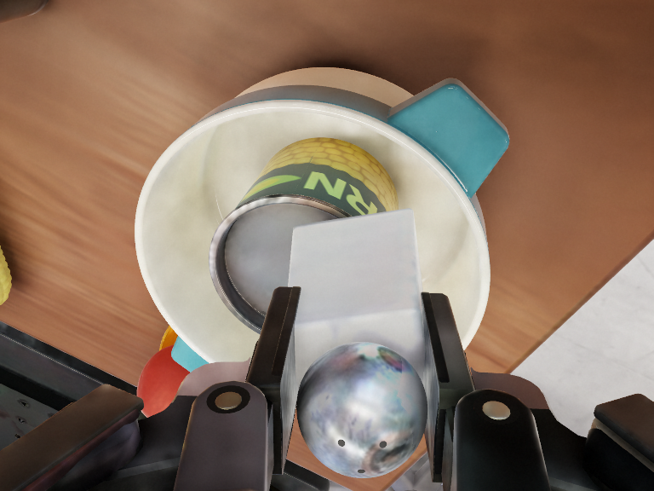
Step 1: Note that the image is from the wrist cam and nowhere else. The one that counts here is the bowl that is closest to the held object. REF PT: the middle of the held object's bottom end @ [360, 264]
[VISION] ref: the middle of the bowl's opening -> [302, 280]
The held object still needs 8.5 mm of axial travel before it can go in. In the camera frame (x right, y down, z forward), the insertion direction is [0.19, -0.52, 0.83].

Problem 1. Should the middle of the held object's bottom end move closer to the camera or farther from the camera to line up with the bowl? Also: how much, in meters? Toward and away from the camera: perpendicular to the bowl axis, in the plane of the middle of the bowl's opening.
Farther, 0.0196 m
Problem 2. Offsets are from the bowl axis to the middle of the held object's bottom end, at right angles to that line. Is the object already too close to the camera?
Yes
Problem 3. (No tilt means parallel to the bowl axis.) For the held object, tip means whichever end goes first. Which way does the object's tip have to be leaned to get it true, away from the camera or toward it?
Toward
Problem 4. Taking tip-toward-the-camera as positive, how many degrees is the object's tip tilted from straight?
-11 degrees
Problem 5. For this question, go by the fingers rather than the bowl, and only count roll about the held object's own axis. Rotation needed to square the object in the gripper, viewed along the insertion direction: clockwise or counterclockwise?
Clockwise
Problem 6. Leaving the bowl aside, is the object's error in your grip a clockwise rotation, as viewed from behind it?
No
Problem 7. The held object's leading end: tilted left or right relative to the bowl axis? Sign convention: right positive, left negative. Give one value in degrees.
-5
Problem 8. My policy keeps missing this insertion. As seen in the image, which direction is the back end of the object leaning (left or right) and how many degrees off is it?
Right, 5 degrees
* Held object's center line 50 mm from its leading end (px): [361, 356]
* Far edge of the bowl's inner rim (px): [270, 391]
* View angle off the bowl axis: 38°
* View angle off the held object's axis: 24°
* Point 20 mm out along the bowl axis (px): [288, 316]
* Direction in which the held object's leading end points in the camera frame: [0.05, -0.38, 0.92]
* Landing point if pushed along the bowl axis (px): [363, 250]
